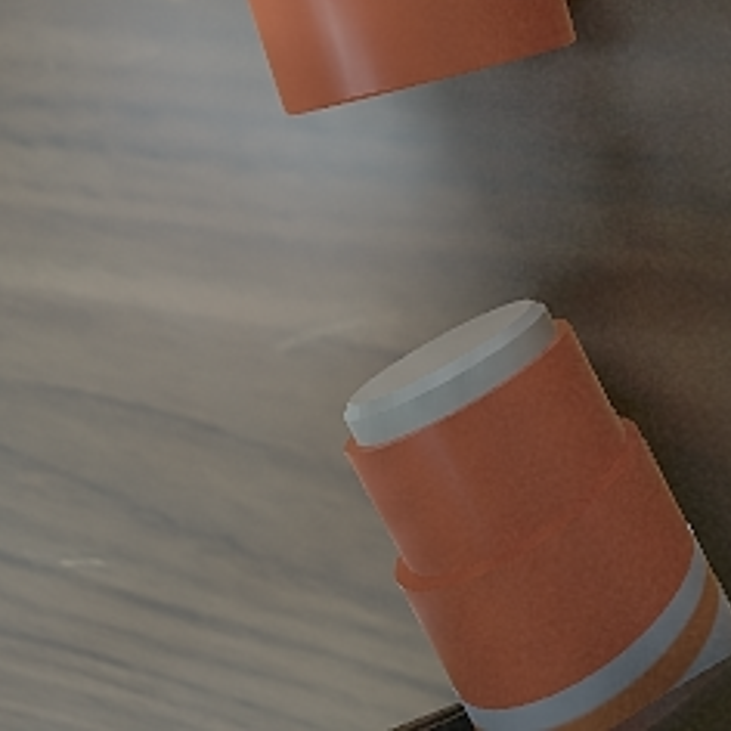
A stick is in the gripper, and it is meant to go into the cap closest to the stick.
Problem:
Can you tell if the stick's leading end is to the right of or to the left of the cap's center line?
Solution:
Left
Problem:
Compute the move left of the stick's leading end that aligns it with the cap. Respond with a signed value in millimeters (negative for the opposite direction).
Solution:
-6.6
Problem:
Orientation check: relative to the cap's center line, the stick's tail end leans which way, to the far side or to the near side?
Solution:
Near side
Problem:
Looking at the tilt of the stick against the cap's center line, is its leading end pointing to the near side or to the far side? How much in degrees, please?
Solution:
Far side, 10 degrees
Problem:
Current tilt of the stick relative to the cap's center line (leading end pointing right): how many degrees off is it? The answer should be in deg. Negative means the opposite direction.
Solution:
-10
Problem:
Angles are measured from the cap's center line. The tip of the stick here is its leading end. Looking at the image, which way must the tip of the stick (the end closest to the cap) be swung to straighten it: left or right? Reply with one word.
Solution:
right
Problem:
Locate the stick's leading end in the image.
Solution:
x=443, y=348
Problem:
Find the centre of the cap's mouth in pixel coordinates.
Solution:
x=436, y=77
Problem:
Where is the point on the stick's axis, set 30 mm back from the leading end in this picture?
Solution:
x=585, y=618
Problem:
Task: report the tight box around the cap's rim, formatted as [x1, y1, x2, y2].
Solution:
[300, 45, 563, 112]
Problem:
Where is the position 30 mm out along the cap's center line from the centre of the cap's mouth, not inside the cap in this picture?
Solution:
x=525, y=378
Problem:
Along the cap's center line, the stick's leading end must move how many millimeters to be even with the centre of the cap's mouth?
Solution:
24.8 mm
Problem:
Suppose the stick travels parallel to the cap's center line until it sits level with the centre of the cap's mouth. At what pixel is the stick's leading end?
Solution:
x=363, y=96
